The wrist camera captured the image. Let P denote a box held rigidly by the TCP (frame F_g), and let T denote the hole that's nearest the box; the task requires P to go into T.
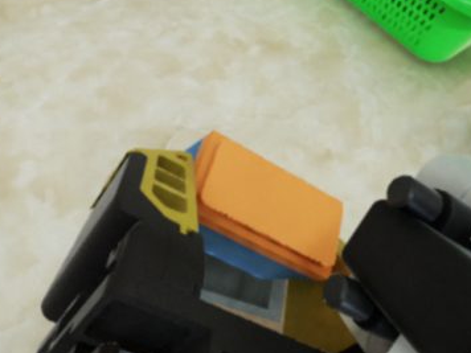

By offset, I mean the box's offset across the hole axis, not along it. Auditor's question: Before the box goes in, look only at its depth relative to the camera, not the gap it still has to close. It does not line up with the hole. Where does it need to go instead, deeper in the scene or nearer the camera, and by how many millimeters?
Nearer the camera, 3 mm
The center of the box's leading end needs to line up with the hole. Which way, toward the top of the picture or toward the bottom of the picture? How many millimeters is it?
Down, 13 mm
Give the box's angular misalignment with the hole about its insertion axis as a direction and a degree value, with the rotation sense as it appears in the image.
clockwise 6 deg
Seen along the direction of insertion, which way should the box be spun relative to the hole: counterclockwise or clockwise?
It should be spun counterclockwise.
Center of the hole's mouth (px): x=214, y=248
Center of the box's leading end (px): x=216, y=219
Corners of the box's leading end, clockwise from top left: x=170, y=160, x=277, y=216, x=261, y=279, x=143, y=223
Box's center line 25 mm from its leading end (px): x=241, y=212
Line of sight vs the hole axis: 26 degrees
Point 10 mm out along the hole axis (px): x=224, y=247
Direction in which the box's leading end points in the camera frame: [-0.43, 0.36, 0.83]
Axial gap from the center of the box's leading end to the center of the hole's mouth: 1 mm
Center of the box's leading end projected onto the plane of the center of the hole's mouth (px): x=214, y=219
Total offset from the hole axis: 13 mm
